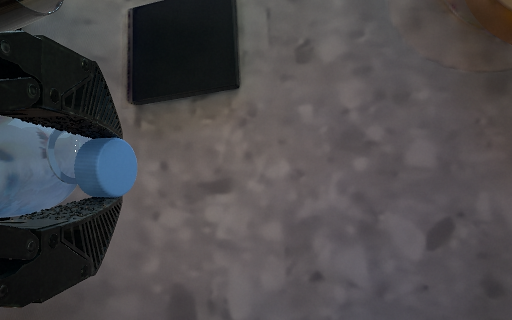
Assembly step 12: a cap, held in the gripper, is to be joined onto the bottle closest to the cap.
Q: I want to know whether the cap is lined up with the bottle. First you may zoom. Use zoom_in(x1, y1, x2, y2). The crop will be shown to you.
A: zoom_in(20, 120, 170, 270)
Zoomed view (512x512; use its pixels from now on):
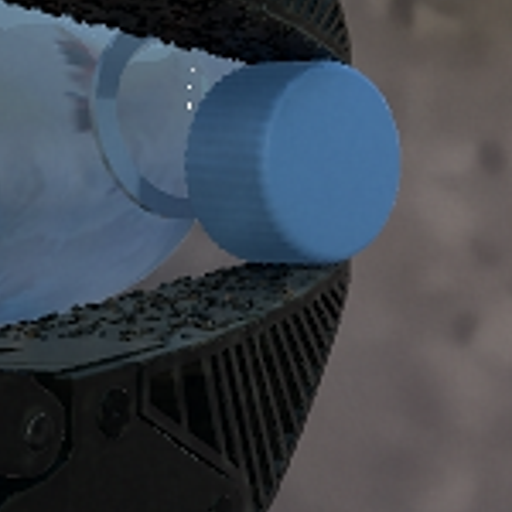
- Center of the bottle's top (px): (235, 109)
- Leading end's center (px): (264, 163)
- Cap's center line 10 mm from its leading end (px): (317, 162)
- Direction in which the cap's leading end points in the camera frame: [-0.94, 0.02, 0.34]
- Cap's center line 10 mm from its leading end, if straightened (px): (320, 155)
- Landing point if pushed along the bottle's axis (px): (238, 166)
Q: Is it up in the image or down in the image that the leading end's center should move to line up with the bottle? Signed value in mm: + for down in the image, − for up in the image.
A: -8.7
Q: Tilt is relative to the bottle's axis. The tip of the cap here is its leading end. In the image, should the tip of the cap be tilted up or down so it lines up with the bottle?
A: down
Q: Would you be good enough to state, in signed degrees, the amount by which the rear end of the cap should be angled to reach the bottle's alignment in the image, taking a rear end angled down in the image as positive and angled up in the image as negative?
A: -5°
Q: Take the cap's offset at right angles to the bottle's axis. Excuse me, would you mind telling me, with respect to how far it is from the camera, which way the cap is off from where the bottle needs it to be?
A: Too near the camera
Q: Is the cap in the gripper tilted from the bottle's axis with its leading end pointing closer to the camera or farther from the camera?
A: Farther
